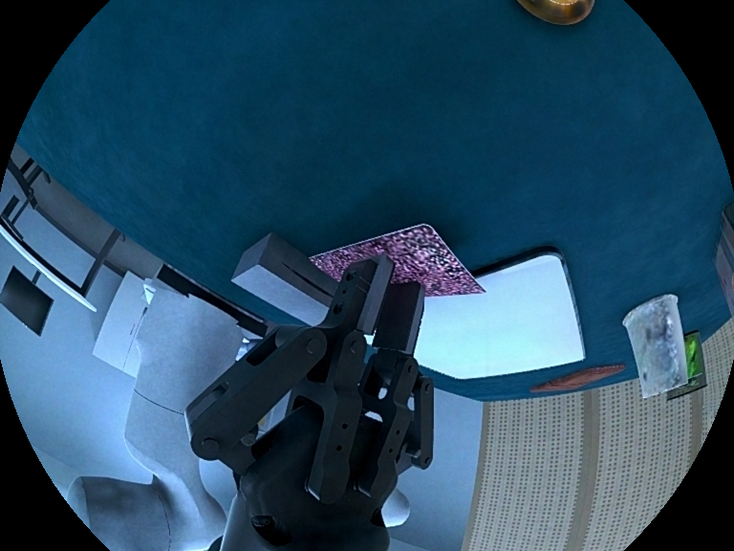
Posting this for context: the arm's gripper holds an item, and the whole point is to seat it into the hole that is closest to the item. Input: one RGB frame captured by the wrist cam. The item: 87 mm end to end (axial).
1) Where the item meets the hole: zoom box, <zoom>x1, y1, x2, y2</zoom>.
<zoom>170, 140, 470, 440</zoom>
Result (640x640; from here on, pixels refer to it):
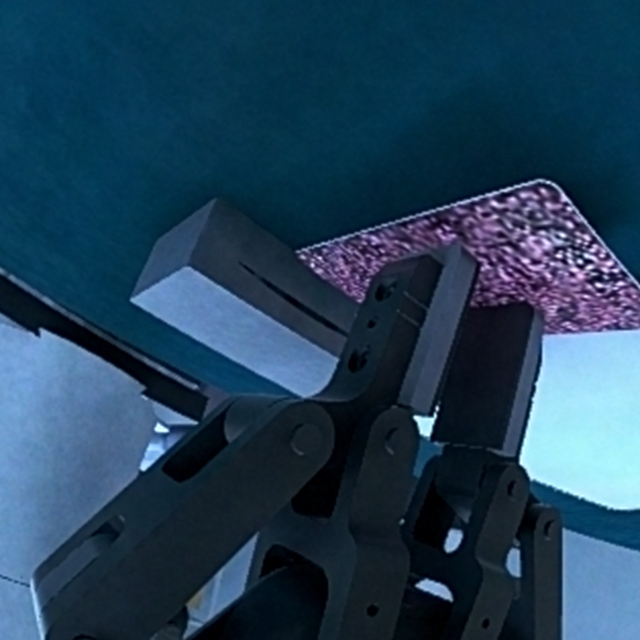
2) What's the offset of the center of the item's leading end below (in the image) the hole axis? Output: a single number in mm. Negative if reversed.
2.5
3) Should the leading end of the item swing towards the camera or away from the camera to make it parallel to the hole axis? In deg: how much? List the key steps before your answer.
If it were straight, the item would be seen about 47° from end-on
It's seen about 36° from end-on
Its rear end leans 47 - 36 = 11° towards the camera, so its leading end points away from the camera
=> towards, 11°
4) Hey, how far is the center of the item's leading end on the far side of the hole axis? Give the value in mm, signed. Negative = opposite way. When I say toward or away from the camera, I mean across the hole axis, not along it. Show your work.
Leading end at [365, 302], hole at [308, 311]
Gap along the axis ≈ 17.9 mm
Pushed straight in, it lands at [327, 314]
Its miss has a component of 17.1 px away from the camera
Scale that way ≈ 2.27 px/mm
Offset = 17.1 / 2.27 = 7.5 mm
=> 7.5
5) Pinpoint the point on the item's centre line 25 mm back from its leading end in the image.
[418, 295]
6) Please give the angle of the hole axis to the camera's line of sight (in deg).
41°
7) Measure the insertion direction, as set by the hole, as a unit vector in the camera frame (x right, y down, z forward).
[-0.76, 0.23, 0.60]
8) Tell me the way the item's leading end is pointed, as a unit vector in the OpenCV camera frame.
[-0.66, 0.10, 0.74]
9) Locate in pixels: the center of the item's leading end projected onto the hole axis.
[346, 299]
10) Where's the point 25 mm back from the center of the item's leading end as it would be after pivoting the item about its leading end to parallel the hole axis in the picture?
[428, 283]
